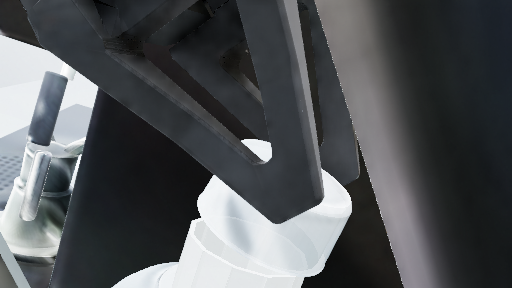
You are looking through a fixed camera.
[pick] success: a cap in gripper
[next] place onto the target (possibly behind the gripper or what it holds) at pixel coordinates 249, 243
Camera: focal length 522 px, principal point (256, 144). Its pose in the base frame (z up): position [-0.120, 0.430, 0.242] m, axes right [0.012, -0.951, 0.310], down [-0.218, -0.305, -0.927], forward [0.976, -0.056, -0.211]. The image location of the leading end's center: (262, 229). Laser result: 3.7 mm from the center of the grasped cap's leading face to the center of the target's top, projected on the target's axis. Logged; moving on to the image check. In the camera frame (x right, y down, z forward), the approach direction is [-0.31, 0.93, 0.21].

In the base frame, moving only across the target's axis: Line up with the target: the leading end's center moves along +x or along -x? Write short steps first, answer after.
Move right ≈ -2.3 mm, along [-0.12, -0.99, 0.00]
Move farther from the camera ≈ -5.0 mm, along [0.99, -0.12, 0.00]
x: -2.3 × -0.12 + -5.0 × 0.99 = -4.7 mm
Final answer: -x

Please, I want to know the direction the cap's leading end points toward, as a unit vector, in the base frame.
[0.07, 0.15, -0.99]

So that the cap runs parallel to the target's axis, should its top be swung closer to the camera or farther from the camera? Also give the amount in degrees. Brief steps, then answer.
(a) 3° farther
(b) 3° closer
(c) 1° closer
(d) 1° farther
Leading end at (262, 229)
10 mm back along its center line: (277, 201)
If it were straight, that would be at (273, 198)
The difference has a component of 0.6 px closer to the camera
At about 1.02 px/mm, that's 0.6 / 1.02 = 0.6 mm
Its top leans asin(0.6 / 10) = 3° that way, so its leading end points farther from the camera
Final answer: a

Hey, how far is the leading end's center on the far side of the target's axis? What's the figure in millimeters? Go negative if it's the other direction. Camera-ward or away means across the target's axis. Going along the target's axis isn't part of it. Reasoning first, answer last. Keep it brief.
Leading end at (262, 229), target at (249, 243)
Gap along the axis ≈ 3.7 mm
Pushed straight on, it lands at (258, 240)
Its miss has a component of 6.6 px farther from the camera
Scale that way ≈ 1.3 px/mm
Offset = 6.6 / 1.3 = 5.1 mm
Final answer: +5.1

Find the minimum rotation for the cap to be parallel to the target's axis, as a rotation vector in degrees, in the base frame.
[-9, 4, 0]

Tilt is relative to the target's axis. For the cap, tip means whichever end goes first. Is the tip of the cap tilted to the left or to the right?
The tip is tilted to the left.

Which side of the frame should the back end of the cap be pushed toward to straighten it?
Left
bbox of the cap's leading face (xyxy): [197, 188, 325, 276]
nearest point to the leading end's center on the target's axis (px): (253, 232)
